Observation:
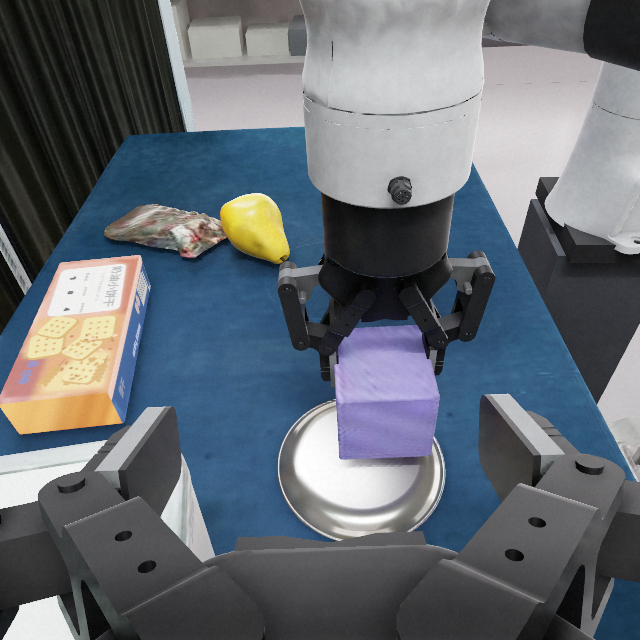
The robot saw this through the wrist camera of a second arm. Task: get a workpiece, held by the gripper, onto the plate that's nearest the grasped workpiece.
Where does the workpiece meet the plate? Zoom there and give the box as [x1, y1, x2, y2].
[270, 300, 540, 570]
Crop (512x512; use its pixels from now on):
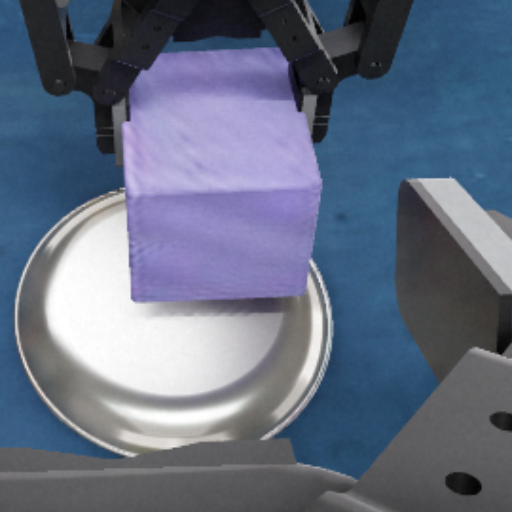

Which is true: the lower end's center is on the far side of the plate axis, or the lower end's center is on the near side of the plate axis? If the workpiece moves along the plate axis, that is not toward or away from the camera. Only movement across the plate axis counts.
Far side

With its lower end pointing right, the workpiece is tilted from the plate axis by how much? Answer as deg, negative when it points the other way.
1

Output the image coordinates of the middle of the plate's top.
(172, 290)

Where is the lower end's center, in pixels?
(209, 227)

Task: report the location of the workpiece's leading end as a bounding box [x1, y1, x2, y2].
[123, 159, 305, 305]

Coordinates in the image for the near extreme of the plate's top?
(163, 411)

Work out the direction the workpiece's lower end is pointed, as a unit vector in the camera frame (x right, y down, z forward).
[0.05, 0.74, 0.67]

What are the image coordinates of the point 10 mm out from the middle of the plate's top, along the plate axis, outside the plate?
(172, 277)

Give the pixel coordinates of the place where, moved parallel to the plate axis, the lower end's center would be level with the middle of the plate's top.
(206, 261)
